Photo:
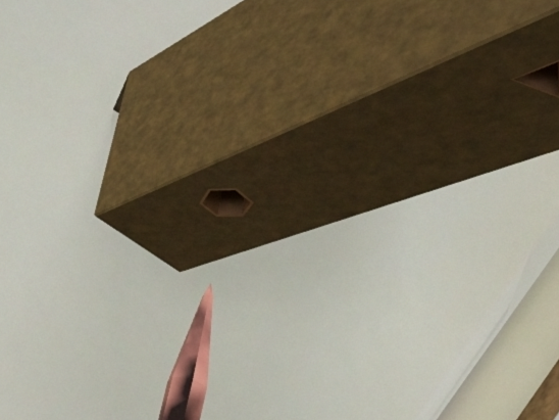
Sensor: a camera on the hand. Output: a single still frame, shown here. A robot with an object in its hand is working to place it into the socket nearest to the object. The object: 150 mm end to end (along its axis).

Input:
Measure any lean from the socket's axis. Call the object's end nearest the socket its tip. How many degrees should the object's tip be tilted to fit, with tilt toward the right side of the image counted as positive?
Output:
-3°
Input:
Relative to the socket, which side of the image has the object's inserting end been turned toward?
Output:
Right
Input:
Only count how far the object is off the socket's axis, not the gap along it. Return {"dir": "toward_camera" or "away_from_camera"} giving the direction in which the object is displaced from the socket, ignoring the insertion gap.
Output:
{"dir": "toward_camera"}
